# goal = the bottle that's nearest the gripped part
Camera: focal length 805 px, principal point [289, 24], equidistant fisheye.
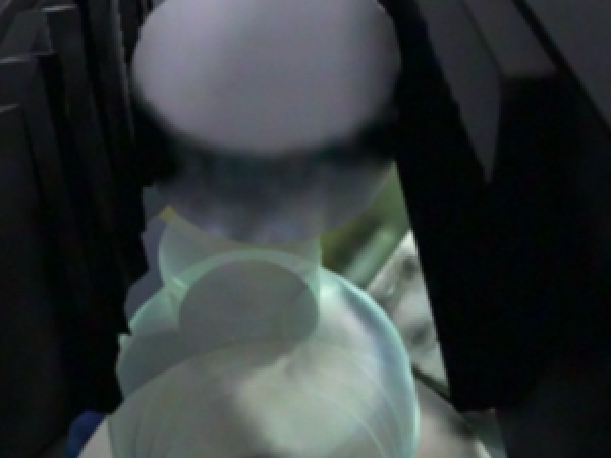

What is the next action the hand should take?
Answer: Shift the gripped part 4.8 mm left and 7.1 mm to the far side. Then guide it straight on.
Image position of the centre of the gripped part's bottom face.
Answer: [270, 145]
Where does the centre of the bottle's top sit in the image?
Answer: [239, 249]
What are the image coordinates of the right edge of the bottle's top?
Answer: [320, 241]
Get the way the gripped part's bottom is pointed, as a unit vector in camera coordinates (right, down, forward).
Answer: [0.01, 0.73, 0.68]
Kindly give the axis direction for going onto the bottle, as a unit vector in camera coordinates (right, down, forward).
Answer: [0.02, 0.75, 0.67]
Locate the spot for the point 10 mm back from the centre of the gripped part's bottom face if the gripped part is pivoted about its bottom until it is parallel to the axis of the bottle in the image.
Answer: [266, 75]
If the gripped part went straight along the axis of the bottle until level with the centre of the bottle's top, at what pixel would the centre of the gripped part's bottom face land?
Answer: [279, 291]
